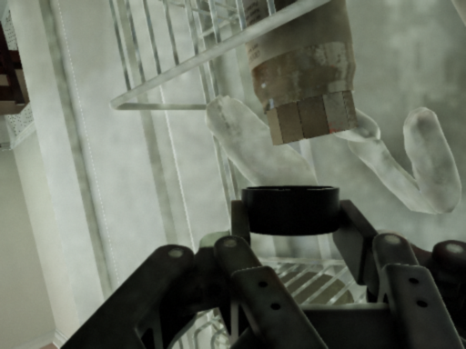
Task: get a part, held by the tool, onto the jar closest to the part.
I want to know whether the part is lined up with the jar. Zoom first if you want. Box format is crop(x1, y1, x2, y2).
crop(190, 60, 420, 290)
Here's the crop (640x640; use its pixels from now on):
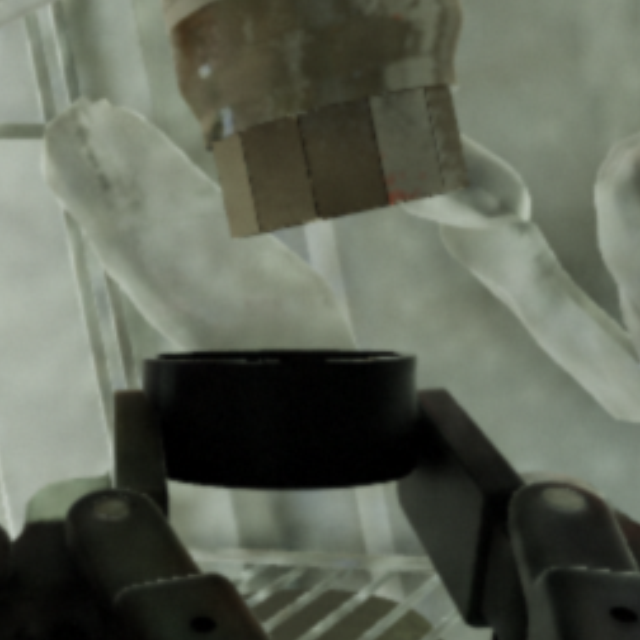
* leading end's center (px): (276, 355)
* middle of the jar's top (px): (347, 215)
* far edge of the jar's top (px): (342, 216)
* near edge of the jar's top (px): (353, 213)
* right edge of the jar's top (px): (469, 189)
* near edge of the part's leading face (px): (272, 362)
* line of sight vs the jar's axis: 90°
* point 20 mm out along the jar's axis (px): (370, 332)
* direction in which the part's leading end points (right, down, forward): [-0.02, -1.00, -0.01]
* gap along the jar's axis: 20.3 mm
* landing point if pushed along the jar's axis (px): (251, 235)

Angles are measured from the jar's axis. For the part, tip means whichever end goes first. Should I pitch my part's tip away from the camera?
No.

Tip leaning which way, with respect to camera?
Away from the camera.

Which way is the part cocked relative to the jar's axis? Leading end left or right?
right

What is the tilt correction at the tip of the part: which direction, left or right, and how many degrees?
Left, 10°
